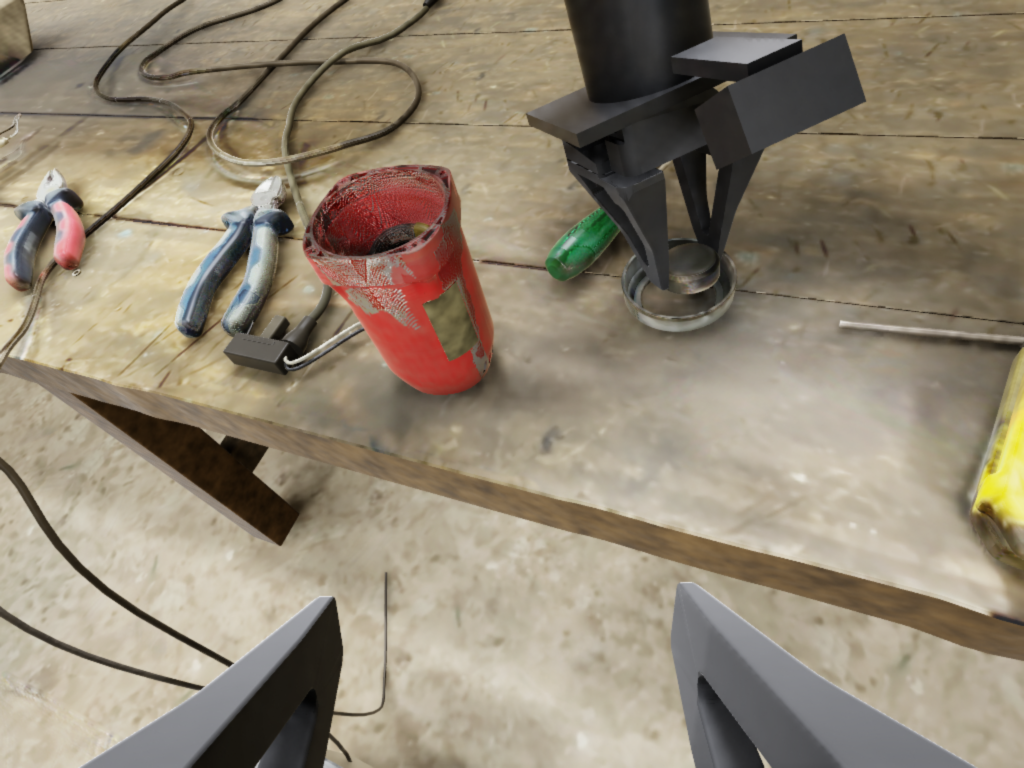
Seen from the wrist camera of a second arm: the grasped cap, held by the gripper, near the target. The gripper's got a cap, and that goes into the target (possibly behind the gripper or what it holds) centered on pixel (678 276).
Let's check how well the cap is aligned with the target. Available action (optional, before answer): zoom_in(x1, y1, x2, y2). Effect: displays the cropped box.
zoom_in(550, 190, 810, 450)
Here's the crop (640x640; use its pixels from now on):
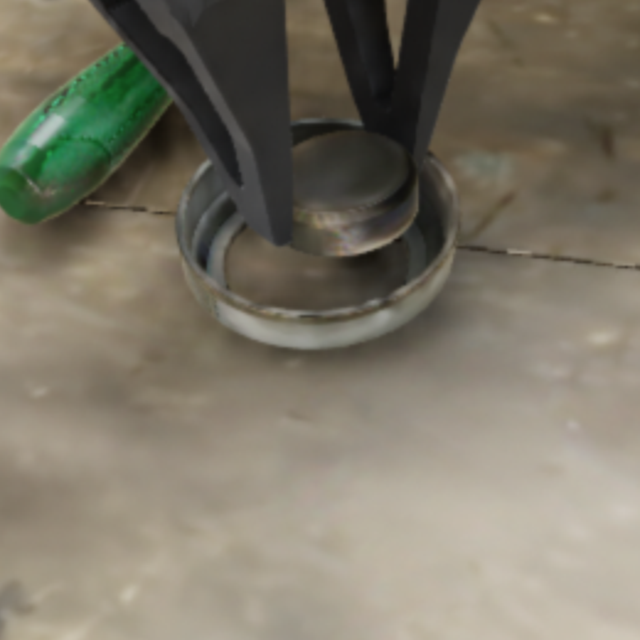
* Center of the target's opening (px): (315, 211)
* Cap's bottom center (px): (342, 211)
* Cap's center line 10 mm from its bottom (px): (339, 174)
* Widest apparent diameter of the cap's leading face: 151 px
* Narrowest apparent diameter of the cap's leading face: 89 px
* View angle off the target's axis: 44.9°
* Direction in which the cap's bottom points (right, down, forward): [0.27, 0.67, 0.69]
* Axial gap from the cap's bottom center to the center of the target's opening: 7.1 mm
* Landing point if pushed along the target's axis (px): (342, 234)
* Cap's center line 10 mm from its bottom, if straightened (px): (343, 178)

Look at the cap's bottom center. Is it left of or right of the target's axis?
Right

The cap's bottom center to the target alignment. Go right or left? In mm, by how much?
Left, 5.9 mm

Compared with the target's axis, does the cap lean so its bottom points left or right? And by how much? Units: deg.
Right, 5.0°

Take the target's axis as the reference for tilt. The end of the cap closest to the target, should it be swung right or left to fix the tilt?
It should be swung left.

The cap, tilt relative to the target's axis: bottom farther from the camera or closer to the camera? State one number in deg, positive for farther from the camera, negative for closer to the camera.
-7.2

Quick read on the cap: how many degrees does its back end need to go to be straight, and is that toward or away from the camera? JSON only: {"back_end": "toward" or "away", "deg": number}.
{"back_end": "toward", "deg": 7.2}

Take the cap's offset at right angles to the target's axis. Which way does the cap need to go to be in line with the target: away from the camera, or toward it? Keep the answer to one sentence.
It needs to go away from the camera.
